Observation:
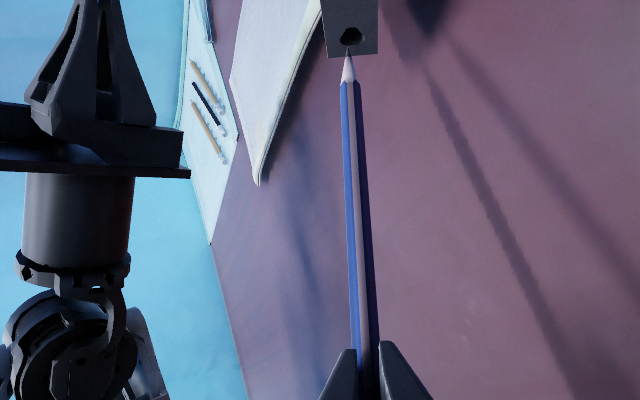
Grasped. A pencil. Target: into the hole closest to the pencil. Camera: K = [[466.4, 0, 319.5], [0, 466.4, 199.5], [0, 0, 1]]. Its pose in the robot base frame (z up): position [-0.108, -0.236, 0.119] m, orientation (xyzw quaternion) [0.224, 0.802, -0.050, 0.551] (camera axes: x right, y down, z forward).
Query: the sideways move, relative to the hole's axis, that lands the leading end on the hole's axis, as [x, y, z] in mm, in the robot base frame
[-2.9, 0.2, -0.7]
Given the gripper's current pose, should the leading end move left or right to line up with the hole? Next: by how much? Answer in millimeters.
2 mm right
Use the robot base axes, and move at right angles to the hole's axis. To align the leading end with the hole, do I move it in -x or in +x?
-x
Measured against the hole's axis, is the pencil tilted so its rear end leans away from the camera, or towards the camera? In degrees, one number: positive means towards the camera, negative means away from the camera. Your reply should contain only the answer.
4.6
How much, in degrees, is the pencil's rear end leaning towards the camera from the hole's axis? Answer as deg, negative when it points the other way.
4.6
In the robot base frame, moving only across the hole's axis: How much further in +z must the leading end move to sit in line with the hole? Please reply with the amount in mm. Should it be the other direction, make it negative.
-1
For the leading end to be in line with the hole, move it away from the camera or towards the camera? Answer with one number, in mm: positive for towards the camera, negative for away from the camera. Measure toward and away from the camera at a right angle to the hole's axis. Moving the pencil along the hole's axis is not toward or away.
2
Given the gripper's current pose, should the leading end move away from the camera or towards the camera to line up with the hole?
towards
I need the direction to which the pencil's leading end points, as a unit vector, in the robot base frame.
[0.08, -0.94, -0.33]
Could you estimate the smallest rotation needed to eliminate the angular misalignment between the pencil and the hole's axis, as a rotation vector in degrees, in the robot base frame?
[-1, 1, -4]
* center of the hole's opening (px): [352, 37]
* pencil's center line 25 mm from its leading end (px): [350, 99]
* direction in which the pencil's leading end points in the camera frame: [-0.01, -0.86, 0.50]
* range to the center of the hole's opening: 17.9 cm
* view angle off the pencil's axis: 41.9°
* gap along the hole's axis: 2 mm
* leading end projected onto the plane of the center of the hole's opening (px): [347, 42]
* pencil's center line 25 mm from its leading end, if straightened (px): [350, 103]
